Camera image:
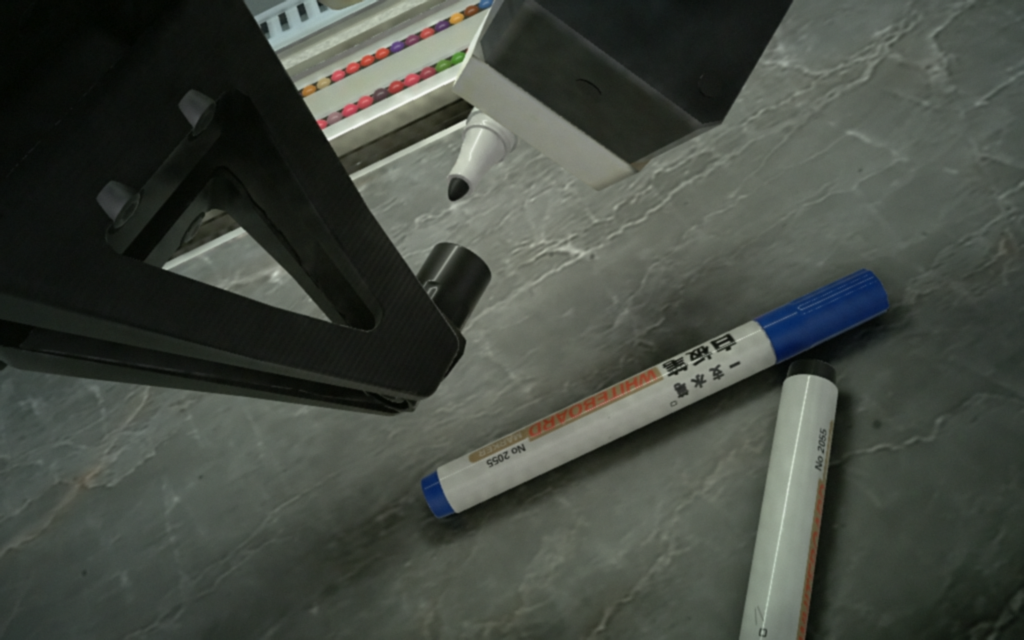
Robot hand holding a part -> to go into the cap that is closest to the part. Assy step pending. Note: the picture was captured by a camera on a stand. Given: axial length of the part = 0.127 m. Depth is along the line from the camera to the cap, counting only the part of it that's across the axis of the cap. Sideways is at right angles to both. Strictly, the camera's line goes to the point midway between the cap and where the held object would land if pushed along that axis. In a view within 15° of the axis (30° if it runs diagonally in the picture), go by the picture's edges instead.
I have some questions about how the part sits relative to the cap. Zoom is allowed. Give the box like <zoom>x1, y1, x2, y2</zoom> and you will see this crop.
<zoom>320, 60, 570, 310</zoom>
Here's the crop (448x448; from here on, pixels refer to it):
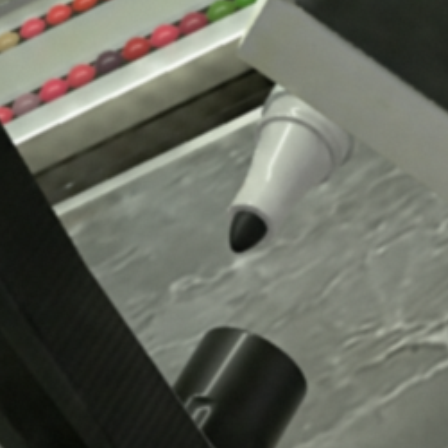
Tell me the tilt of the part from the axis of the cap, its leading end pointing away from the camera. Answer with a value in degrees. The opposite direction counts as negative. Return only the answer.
-6
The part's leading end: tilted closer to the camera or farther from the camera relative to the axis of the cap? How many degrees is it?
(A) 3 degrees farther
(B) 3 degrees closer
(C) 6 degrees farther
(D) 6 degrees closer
D
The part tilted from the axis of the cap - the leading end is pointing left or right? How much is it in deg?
1 degree right
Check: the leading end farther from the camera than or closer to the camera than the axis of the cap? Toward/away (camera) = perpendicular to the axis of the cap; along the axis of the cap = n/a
Farther
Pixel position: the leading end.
(234, 250)
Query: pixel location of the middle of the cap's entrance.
(255, 365)
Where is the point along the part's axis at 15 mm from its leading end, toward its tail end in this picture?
(282, 173)
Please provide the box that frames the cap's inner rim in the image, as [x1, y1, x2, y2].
[209, 331, 301, 398]
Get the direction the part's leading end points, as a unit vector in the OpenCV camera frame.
[-0.37, 0.75, -0.54]
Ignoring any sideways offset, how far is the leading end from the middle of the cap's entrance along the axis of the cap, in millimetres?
14.8 mm
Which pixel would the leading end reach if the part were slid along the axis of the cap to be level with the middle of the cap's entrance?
(179, 338)
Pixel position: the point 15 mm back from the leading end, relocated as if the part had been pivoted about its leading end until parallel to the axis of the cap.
(287, 167)
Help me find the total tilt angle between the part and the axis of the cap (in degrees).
6
